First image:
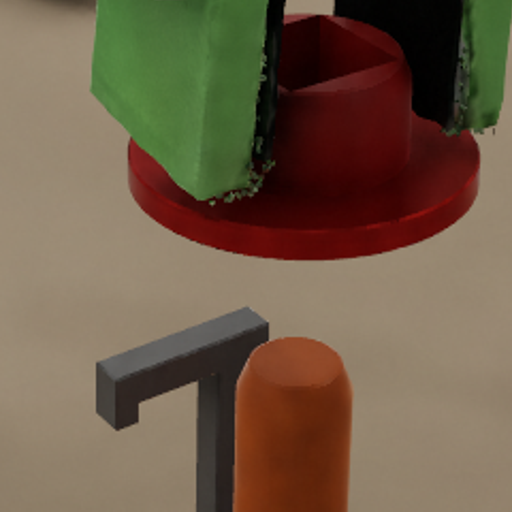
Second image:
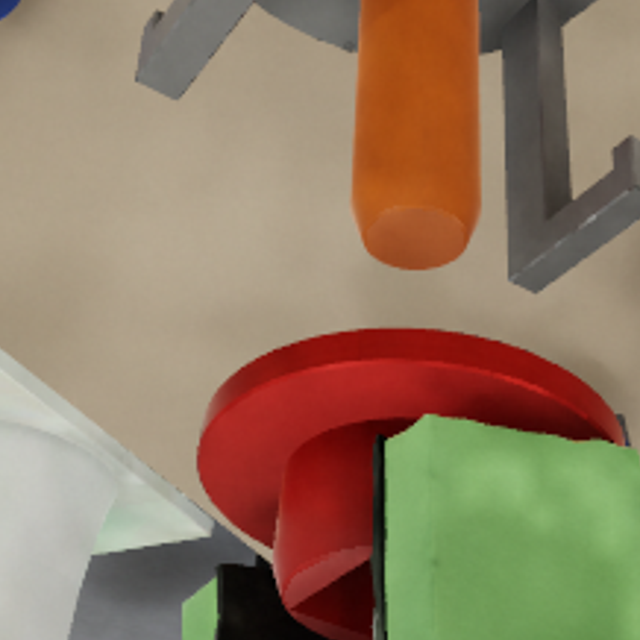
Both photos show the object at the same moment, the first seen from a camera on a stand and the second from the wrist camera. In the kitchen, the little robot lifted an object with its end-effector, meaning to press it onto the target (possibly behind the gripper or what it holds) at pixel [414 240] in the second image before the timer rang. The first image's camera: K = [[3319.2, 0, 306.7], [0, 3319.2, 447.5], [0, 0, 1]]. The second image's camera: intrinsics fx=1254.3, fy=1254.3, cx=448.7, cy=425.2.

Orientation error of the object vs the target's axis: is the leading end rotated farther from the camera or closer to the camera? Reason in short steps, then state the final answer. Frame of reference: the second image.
If it were straight, the object would be seen about 62° from end-on
It's seen about 58° from end-on
Its tail end leans 62 - 58 = 4° closer to the camera, so its leading end points farther from the camera
Answer: farther
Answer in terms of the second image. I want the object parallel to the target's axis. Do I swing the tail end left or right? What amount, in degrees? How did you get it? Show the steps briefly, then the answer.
Leading end at [413, 452]
10 mm back along its center line: [408, 545]
If it were straight, that would be at [412, 549]
The difference has a component of 4.3 px left
At about 10.97 px/mm, that's 4.3 / 10.97 = 0.4 mm
Its tail end leans asin(0.4 / 10) = 2° that way, so its leading end points right
Answer: right, 2°
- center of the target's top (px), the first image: [295, 360]
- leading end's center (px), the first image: [303, 180]
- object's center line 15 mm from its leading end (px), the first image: [305, 60]
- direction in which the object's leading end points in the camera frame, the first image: [-0.02, 0.85, 0.52]
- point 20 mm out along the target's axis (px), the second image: [411, 405]
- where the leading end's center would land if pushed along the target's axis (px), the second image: [417, 241]
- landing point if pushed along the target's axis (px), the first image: [297, 362]
